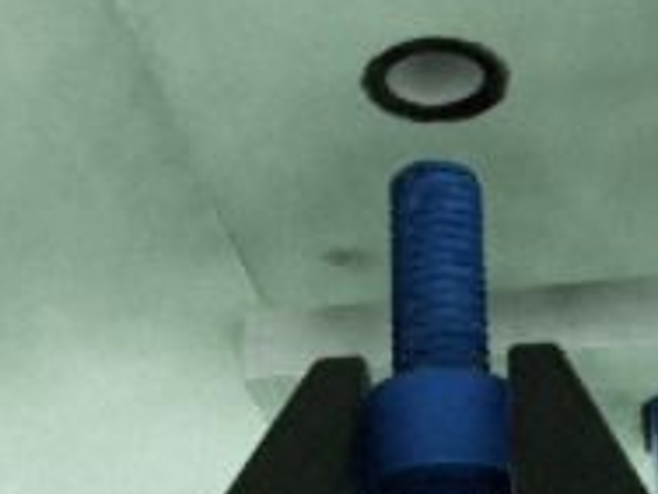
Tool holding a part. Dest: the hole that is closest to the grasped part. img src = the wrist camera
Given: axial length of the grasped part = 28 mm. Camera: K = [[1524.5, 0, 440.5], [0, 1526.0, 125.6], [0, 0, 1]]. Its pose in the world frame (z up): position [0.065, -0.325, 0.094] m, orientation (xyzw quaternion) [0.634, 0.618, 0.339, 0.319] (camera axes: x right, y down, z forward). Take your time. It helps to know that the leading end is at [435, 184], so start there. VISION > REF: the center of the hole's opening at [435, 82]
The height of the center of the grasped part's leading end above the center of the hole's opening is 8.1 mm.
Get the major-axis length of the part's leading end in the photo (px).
92
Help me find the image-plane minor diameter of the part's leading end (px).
49
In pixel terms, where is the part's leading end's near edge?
[434, 159]
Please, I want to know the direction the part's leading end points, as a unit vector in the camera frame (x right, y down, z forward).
[-0.03, -0.82, 0.57]
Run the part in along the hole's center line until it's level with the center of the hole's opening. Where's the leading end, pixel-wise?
[432, 108]
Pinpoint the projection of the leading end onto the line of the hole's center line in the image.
[438, 159]
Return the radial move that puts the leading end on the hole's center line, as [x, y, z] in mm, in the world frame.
[-4.0, 0.3, 0.0]
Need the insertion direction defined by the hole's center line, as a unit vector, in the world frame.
[0.00, 0.00, -1.00]
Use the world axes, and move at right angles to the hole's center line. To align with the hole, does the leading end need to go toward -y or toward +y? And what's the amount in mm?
0.3 mm +y
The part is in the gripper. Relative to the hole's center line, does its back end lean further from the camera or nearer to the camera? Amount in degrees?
0°
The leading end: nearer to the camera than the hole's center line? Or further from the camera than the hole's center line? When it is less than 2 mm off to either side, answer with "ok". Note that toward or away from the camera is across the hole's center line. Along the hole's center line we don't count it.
Further
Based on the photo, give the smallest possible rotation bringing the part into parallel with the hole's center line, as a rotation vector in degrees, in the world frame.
[0, 0, 0]
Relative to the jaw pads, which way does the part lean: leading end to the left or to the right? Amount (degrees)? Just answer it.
0°
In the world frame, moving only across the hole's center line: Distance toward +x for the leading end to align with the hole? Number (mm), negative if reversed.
-4.0
